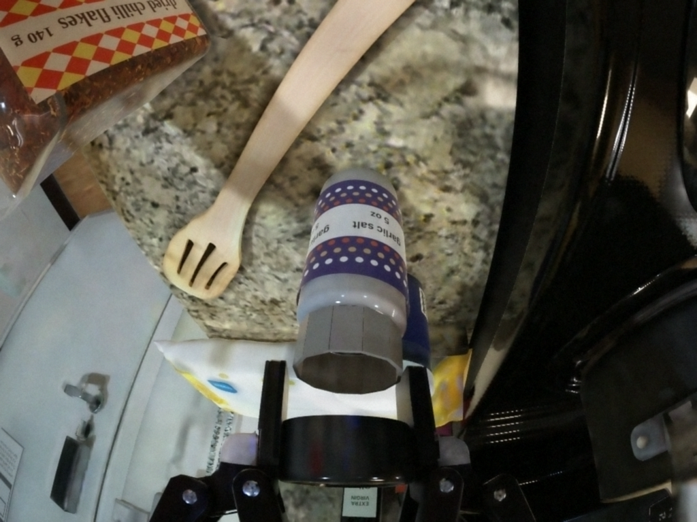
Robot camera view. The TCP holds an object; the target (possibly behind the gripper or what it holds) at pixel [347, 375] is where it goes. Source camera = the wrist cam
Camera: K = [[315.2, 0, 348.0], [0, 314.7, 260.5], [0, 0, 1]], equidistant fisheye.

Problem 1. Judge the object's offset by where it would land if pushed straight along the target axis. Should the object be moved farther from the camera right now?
No
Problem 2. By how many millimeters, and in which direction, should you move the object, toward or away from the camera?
6.9 mm toward the camera
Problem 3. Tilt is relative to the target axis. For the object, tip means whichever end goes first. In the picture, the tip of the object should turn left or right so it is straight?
right
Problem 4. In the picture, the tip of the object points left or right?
left
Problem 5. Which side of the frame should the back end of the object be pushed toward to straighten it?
Left
